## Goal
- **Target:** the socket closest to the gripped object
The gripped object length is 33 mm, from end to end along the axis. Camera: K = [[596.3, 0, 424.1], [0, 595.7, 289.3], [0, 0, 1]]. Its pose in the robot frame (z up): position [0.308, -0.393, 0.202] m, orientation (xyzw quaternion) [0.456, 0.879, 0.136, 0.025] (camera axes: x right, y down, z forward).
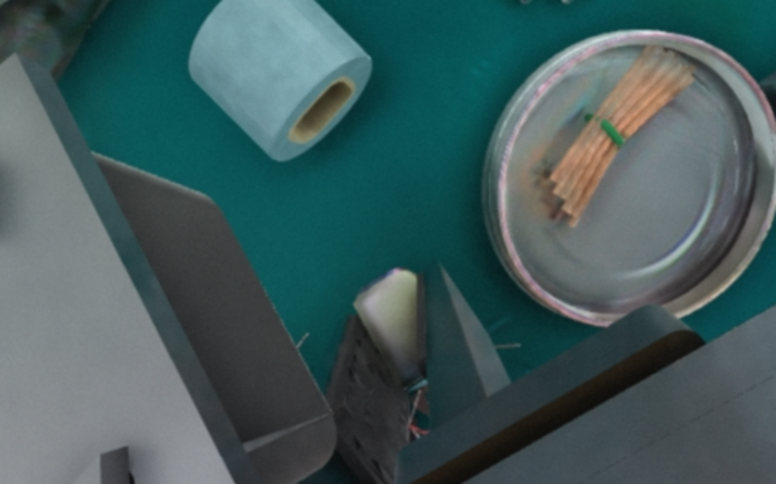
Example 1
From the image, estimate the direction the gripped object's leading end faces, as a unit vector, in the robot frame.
[-0.34, -0.81, -0.47]
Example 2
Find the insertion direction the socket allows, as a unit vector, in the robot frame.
[-0.16, -0.96, -0.22]
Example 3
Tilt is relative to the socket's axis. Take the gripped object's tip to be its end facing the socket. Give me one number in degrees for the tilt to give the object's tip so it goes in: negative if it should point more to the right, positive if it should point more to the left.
+14°
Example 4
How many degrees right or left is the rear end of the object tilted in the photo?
14° left.
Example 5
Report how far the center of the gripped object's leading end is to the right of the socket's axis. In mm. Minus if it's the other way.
-18.8
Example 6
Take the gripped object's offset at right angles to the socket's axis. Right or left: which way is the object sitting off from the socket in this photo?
left
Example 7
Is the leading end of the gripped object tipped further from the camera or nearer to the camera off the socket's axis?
Further
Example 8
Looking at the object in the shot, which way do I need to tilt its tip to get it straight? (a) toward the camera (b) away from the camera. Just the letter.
a
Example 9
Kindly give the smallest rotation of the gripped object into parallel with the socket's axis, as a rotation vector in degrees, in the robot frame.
[-16, 0, 12]
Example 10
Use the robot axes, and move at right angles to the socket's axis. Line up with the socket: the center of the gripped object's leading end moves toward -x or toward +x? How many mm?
18.6 mm -x
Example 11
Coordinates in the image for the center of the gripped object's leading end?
[382, 282]
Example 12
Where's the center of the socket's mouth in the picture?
[323, 111]
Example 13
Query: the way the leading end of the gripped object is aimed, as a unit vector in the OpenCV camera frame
[-0.50, -0.84, 0.22]
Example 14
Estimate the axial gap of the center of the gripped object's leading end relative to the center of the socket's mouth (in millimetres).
38.1
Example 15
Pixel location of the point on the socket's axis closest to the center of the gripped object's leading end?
[438, 226]
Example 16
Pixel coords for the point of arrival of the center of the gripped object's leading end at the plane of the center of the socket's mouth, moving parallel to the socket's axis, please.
[268, 169]
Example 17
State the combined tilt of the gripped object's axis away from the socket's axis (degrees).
20
